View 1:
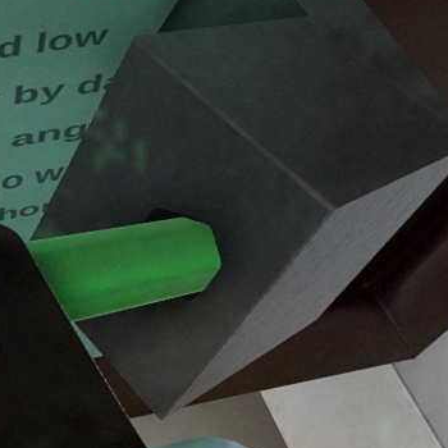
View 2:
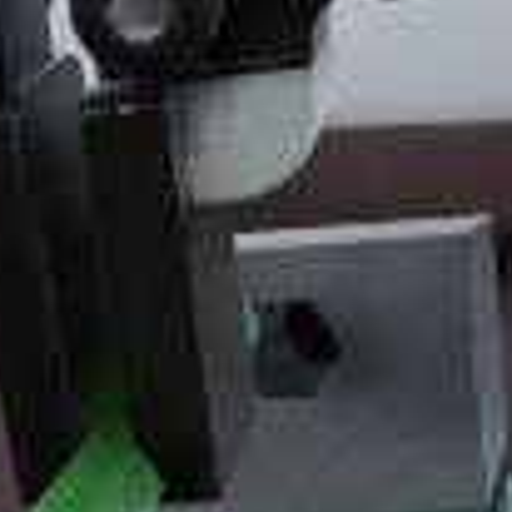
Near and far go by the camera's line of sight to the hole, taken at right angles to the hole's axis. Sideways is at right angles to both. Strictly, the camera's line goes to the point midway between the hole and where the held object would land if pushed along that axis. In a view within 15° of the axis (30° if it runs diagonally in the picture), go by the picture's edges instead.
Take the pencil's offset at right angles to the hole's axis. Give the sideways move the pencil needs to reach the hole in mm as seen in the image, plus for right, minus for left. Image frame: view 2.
+6.4 mm

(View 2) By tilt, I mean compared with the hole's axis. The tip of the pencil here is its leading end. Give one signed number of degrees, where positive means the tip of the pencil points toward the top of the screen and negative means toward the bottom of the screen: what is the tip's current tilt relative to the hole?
10

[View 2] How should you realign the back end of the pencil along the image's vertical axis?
Tilt it up

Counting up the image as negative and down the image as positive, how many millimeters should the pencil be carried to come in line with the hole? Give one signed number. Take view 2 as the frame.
+3.4 mm

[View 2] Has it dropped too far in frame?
No

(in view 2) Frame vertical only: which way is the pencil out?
Toward the top
